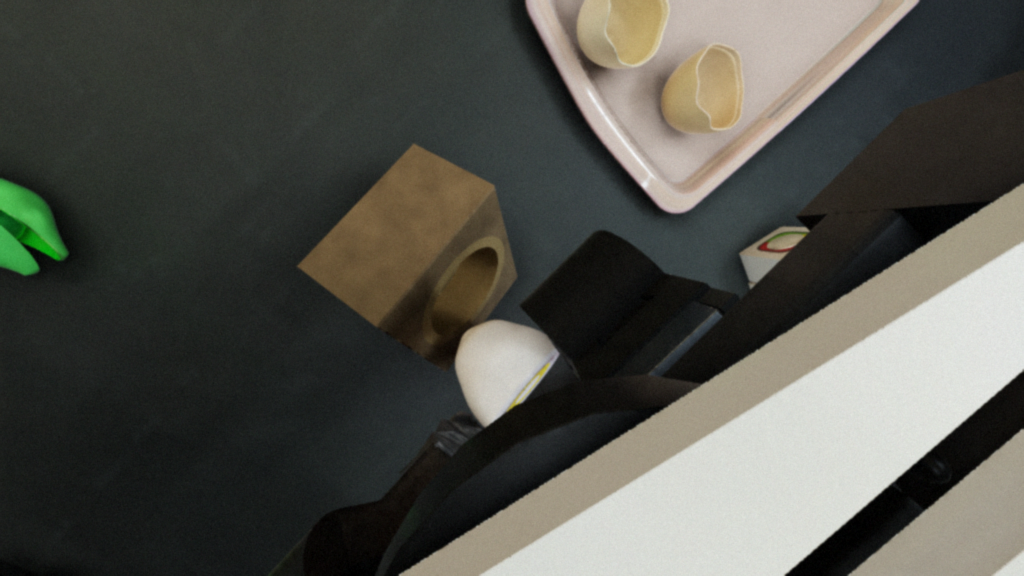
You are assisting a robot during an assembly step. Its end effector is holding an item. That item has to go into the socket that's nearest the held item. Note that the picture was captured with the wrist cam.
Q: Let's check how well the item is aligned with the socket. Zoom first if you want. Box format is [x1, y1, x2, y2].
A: [270, 200, 560, 490]
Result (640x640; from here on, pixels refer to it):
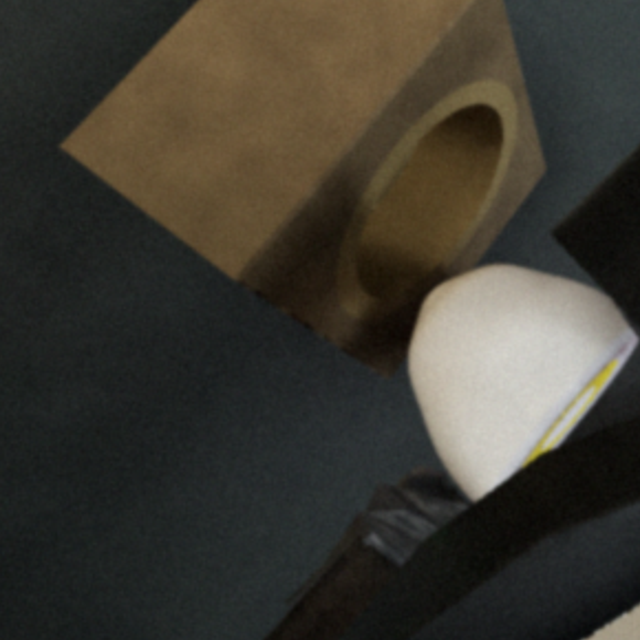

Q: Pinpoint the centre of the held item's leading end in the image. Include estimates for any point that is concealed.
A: [431, 293]

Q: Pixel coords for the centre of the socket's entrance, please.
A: [435, 203]

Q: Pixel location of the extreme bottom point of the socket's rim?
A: [370, 297]

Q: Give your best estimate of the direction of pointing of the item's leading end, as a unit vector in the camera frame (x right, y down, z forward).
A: [-0.74, -0.61, 0.28]

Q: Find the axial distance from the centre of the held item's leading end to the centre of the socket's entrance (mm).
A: 9.3 mm

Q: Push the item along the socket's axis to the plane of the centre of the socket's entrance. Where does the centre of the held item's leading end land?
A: [390, 265]

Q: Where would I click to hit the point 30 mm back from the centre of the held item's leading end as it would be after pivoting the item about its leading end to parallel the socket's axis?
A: [574, 393]

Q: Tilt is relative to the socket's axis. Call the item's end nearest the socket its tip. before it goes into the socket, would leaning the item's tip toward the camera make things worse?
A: yes

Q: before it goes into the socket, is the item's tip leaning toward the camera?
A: yes

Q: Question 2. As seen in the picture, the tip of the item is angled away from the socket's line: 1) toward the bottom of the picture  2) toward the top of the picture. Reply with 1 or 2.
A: 2

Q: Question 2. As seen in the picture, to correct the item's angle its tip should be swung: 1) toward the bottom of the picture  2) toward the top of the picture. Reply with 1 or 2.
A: 1

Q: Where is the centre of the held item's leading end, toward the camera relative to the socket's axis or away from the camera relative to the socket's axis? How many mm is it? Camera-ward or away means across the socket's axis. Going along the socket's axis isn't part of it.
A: toward, 0.6 mm

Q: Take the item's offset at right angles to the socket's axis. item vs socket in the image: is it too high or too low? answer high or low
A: low

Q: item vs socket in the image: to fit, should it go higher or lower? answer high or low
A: high
